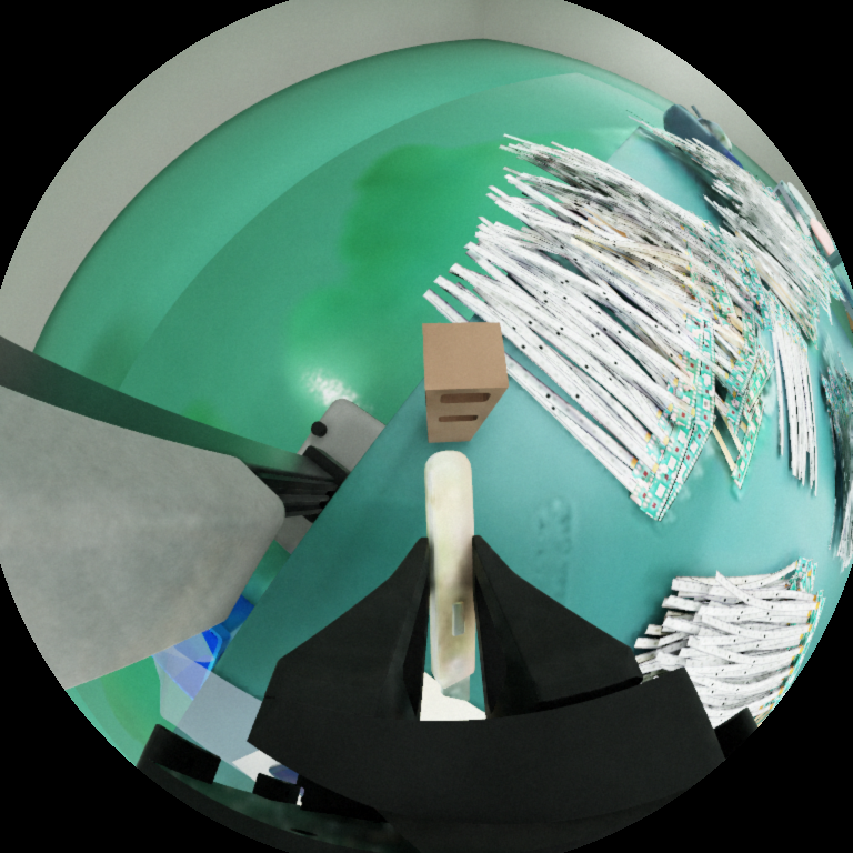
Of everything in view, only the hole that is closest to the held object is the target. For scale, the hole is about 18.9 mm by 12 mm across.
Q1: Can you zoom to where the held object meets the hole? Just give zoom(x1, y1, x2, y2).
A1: zoom(240, 290, 580, 630)
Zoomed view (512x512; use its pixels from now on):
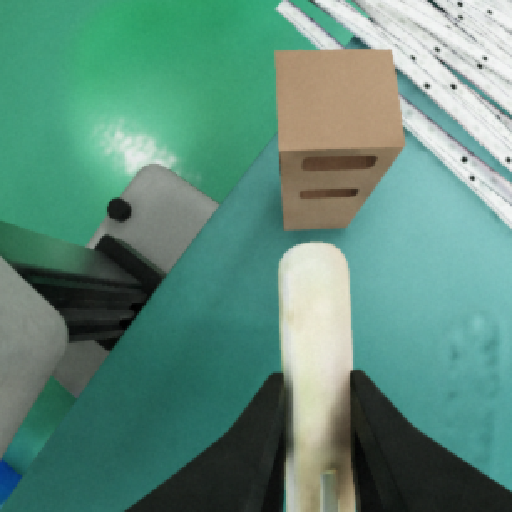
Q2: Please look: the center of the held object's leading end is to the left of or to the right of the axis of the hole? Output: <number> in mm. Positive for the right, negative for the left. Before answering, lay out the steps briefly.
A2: Leading end at [312, 243], hole at [339, 163]
Gap along the axis ≈ 19.4 mm
Pushed straight in, it lands at [308, 169]
Its miss has a component of 31.3 px to the left
Scale that way ≈ 3.9 px/mm
Offset = 31.3 / 3.9 = 8.0 mm
=> -8.0
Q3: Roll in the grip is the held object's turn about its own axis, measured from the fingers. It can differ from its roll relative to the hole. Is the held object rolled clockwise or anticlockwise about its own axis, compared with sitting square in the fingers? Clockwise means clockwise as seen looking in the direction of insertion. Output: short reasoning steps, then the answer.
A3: Across its leading end, its midline runs from [291, 243] to [332, 243]
Square in the fingers, that would run from [290, 244] to [334, 242]
So it's rolled about 23° clockwise
=> clockwise
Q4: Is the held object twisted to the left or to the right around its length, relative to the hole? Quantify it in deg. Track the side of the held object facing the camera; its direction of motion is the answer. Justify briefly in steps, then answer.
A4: Across its leading end, its midline runs from [291, 243] to [332, 243]
Matched to the hole, that would run from [290, 244] to [334, 242]
So it's rolled about 20° to the right
=> right, 20°
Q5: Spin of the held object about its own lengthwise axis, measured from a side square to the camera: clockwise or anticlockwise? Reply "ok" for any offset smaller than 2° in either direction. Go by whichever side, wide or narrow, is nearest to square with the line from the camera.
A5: clockwise
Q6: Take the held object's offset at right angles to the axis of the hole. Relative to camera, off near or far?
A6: Far
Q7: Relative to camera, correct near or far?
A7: Near
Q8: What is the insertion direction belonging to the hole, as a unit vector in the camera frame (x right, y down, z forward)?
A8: [-0.04, -0.98, 0.21]
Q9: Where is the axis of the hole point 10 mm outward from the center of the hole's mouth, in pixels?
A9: [342, 201]
